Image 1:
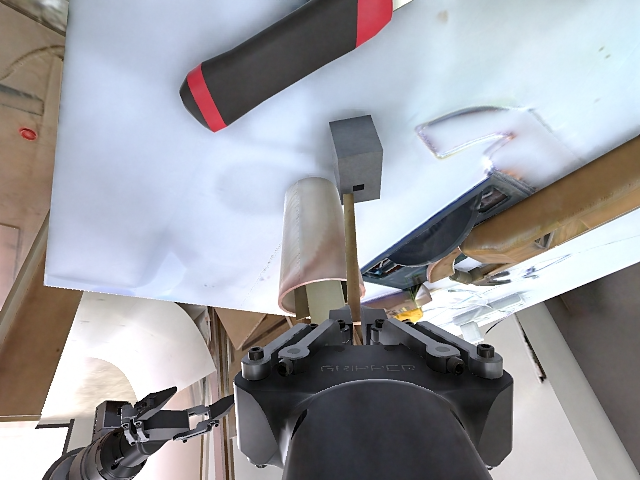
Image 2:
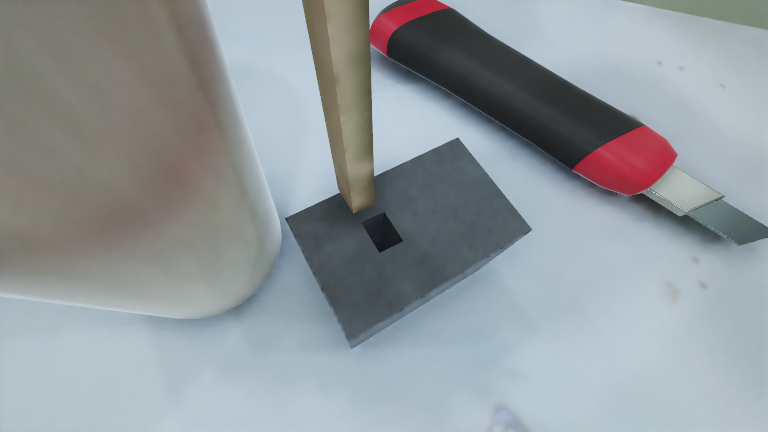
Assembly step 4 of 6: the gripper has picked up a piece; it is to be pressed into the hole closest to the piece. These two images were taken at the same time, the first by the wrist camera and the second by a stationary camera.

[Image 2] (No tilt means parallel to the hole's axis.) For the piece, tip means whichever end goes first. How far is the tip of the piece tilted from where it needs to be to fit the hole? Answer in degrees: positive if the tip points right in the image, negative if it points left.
+5°

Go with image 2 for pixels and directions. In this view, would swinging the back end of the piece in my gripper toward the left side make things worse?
Yes

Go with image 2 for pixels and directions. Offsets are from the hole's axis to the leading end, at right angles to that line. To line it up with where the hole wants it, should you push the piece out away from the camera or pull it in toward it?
Pull in

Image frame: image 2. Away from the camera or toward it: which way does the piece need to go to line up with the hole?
toward

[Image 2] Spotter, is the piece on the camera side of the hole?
No

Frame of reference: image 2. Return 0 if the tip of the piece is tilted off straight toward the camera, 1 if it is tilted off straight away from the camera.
0

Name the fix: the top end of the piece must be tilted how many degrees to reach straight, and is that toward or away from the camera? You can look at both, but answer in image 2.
7 degrees toward the camera

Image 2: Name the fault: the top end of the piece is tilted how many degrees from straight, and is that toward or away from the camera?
7 degrees away from the camera

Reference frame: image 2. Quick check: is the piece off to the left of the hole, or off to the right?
It's off to the left.
